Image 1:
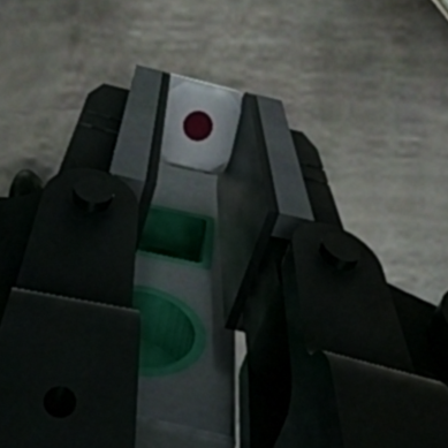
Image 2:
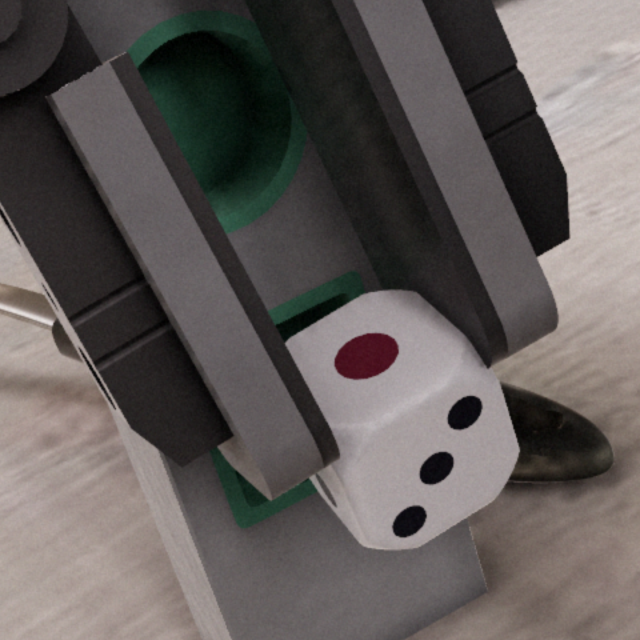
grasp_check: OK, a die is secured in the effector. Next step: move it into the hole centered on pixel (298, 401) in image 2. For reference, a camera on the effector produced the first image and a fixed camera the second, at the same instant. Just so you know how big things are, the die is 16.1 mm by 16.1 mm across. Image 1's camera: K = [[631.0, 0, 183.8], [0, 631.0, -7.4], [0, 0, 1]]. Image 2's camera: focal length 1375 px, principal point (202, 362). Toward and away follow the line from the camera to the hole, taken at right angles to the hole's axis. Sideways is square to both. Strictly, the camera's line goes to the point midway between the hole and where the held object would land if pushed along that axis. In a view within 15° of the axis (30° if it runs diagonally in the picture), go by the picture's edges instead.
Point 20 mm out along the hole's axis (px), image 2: (385, 461)

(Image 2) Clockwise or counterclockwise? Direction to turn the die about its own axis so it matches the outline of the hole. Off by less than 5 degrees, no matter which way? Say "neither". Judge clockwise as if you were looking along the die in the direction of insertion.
Clockwise

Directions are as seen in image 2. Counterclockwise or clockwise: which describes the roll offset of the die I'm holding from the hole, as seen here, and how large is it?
Counterclockwise, 8°.

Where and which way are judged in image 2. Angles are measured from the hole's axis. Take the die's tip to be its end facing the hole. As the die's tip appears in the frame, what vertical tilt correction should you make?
Tip tilted down
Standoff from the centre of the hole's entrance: 22.0 mm

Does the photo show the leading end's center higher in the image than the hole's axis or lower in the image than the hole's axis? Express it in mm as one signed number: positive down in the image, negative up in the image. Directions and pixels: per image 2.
-5.1

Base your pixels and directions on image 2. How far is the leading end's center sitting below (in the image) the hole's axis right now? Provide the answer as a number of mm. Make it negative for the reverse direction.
-5.1
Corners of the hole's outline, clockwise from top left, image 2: (195, 364), (347, 289), (392, 435), (249, 510)

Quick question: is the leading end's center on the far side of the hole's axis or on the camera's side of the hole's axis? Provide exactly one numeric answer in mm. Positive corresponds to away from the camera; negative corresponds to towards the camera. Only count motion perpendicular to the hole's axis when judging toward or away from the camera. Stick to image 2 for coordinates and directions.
-10.7

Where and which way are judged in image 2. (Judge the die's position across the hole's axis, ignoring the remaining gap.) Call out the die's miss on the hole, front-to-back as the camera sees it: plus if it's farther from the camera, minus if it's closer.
-10.7 mm
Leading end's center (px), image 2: (348, 374)
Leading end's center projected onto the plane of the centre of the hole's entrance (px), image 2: (253, 317)
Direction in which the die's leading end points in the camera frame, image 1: [-0.25, 0.96, -0.10]
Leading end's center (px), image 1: (183, 160)
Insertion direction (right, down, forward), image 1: [-0.18, 0.98, 0.13]

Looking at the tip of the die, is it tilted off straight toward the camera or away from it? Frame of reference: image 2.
Toward

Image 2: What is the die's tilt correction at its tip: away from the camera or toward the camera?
The tip needs 9° away from the camera.
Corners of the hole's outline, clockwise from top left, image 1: (127, 202), (206, 219), (202, 263), (111, 244)
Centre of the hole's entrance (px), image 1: (162, 231)
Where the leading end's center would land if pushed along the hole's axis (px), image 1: (164, 260)
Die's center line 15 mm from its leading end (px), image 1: (201, 87)
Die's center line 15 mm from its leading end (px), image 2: (430, 461)
